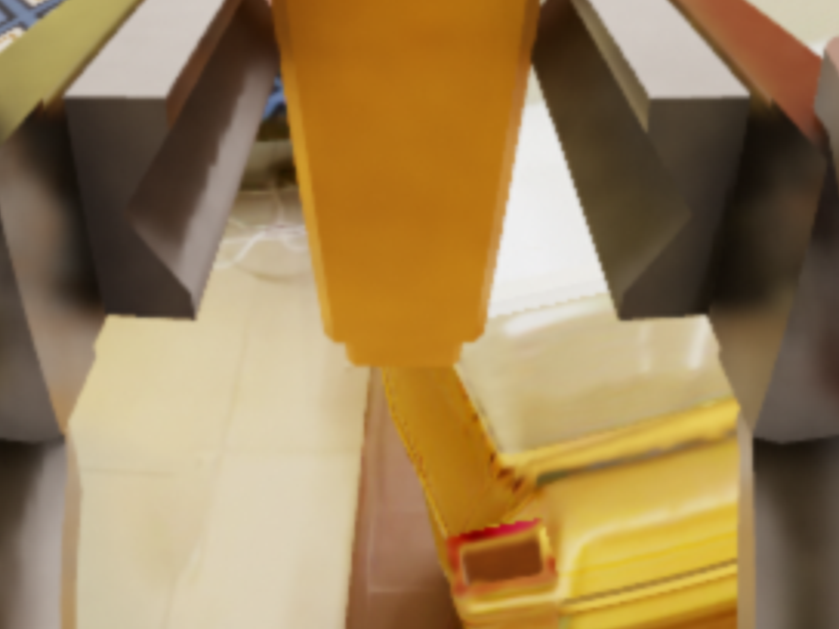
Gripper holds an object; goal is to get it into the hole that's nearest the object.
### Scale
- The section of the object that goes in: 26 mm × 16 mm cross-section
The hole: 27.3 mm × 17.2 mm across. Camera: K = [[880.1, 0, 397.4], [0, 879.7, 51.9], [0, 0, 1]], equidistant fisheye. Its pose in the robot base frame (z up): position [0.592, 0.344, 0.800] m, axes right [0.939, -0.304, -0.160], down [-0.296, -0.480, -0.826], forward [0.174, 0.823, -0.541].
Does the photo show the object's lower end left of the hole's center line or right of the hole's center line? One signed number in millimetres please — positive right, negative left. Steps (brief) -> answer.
Bottom at x=403, y=335, hole at x=501, y=558
Gap along the axis ≈ 124.2 mm
Pushed straight in, it lands at x=460, y=549
Its miss has a component of 37.6 px left
Scale that way ≈ 2.96 px/mm
Offset = 37.6 / 2.96 = 12.7 mm
Answer: -12.7
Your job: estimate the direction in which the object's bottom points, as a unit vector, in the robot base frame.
[-0.07, 0.27, -0.96]
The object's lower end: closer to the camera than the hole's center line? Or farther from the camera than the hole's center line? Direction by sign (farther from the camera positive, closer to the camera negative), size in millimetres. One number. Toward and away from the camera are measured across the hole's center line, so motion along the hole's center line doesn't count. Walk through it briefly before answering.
Bottom at x=403, y=335, hole at x=501, y=558
Gap along the axis ≈ 124.2 mm
Pushed straight in, it lands at x=460, y=549
Its miss has a component of 18.4 px farther from the camera
Scale that way ≈ 2.56 px/mm
Offset = 18.4 / 2.56 = 7.2 mm
Answer: 7.2
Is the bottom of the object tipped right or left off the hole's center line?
Left
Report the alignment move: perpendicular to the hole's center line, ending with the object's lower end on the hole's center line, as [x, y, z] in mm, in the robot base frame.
[11.3, -9.2, 0.0]
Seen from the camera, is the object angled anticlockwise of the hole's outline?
No
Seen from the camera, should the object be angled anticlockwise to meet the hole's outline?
Yes
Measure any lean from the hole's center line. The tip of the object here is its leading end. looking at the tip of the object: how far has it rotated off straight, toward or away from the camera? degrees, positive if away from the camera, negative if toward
+15°
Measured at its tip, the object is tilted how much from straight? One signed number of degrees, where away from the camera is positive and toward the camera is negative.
+15°
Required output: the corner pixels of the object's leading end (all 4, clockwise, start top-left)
x=349, y=305, x=458, y=305, x=460, y=365, x=347, y=366
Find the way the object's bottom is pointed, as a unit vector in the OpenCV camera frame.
[0.00, 0.68, 0.73]
